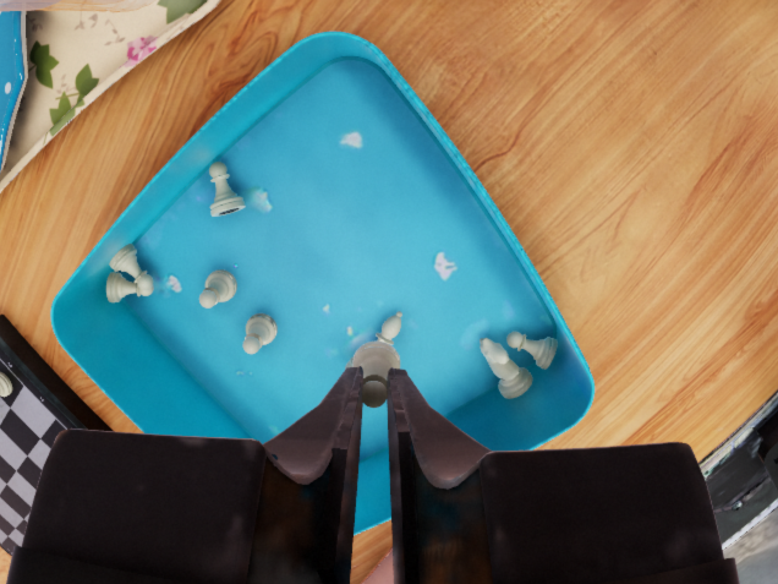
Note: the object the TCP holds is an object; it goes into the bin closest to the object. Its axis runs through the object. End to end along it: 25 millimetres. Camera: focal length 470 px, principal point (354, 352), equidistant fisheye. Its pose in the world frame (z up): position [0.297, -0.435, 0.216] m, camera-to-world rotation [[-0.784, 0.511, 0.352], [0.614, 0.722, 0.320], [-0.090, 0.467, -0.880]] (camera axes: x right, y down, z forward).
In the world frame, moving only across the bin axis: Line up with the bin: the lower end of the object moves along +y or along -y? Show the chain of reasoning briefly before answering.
Move right ≈ -25.6 mm, along [-0.63, 0.78, 0.00]
Move to the far side ≈ 15.8 mm, along [0.78, 0.63, 0.00]
y: -25.6 × 0.78 + 15.8 × 0.63 = -10.0 mm
Final answer: -y
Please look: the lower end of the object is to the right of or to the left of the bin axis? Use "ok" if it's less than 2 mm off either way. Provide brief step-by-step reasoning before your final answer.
Leading end at (376, 361), bin at (303, 363)
Gap along the axis ≈ 13.5 mm
Pushed straight in, it lands at (378, 343)
Its miss has a component of 68.1 px right
Scale that way ≈ 2.66 px/mm
Offset = 68.1 / 2.66 = 25.6 mm
Final answer: right
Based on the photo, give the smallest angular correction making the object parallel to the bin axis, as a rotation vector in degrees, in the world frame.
[1, 0, 0]
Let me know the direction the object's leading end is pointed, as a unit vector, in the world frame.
[0.00, -0.01, -1.00]
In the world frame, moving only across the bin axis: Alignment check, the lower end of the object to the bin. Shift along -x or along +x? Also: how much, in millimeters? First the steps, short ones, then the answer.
Move right ≈ -25.6 mm, along [-0.63, 0.78, 0.00]
Move to the far side ≈ 15.8 mm, along [0.78, 0.63, 0.00]
x: -25.6 × -0.63 + 15.8 × 0.78 = 28.5 mm
Final answer: +x, 28.5 mm
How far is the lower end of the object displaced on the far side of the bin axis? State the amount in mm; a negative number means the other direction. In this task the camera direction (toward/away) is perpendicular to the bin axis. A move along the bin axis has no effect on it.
-15.8
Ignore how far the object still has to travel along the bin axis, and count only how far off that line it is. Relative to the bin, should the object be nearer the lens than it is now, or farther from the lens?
Farther
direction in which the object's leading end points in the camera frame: [0.08, -0.48, 0.87]
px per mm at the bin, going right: 2.6
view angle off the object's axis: 30°
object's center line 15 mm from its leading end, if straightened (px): (374, 384)
